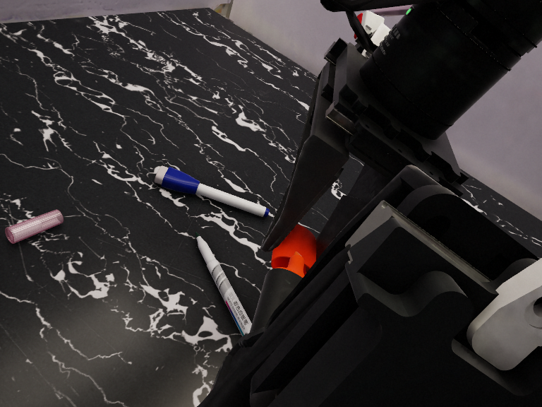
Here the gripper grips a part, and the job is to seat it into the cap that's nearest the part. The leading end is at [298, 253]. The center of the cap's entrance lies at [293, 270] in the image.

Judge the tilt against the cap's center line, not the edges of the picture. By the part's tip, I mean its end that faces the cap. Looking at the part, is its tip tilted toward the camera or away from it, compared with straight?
away
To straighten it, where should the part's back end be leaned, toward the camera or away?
It should be leaned away from the camera.
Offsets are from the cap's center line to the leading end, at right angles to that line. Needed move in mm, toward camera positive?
-16 mm
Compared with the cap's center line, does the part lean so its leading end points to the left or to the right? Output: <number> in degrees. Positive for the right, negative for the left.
+3
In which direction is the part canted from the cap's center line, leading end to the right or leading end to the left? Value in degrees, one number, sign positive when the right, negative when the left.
+3
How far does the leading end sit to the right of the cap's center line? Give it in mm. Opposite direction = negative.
+2
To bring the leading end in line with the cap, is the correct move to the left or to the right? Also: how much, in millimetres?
2 mm left
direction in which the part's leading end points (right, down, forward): [0.18, -0.50, 0.85]
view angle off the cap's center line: 44°
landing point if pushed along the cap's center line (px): [299, 249]
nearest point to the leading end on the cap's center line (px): [292, 274]
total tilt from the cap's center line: 6°
